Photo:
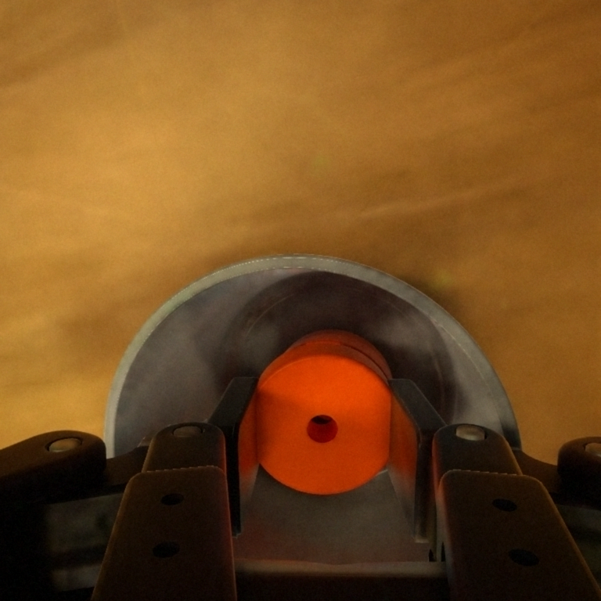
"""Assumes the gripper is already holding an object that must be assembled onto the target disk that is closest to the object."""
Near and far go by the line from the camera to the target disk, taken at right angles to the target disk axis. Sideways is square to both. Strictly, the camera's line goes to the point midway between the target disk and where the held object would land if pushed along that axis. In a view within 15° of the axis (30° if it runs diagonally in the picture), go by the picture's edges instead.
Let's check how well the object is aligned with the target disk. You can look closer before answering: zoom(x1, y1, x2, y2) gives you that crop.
zoom(200, 280, 440, 520)
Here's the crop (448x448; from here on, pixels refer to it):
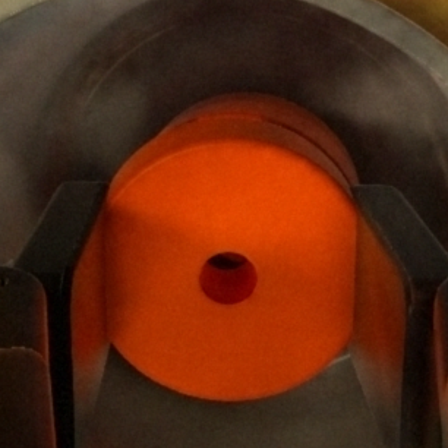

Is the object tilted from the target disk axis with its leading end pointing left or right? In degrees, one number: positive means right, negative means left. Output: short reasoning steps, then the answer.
Leading end at (228, 242)
10 mm back along its center line: (230, 276)
If it were straight, that would be at (217, 269)
The difference has a component of 15.1 px right
At about 7.87 px/mm, that's 15.1 / 7.87 = 1.9 mm
Its rear end leans asin(1.9 / 10) = 11° that way, so its leading end points left
Answer: -11

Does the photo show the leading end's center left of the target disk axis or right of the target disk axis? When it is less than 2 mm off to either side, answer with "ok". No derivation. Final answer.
ok

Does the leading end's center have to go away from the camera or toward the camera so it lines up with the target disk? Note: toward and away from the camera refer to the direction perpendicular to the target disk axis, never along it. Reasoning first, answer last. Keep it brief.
Leading end at (228, 242), target disk at (236, 238)
Gap along the axis ≈ 6.3 mm
Pushed straight on, it lands at (235, 227)
Its miss has a component of 9.5 px toward the camera
Scale that way ≈ 6.52 px/mm
Offset = 9.5 / 6.52 = 1.5 mm
Answer: Away

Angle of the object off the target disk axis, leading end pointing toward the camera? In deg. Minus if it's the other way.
1
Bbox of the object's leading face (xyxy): [96, 116, 361, 360]
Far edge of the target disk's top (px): (191, 346)
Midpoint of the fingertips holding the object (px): (228, 251)
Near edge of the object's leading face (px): (278, 123)
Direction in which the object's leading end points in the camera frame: [0.02, -0.22, 0.97]
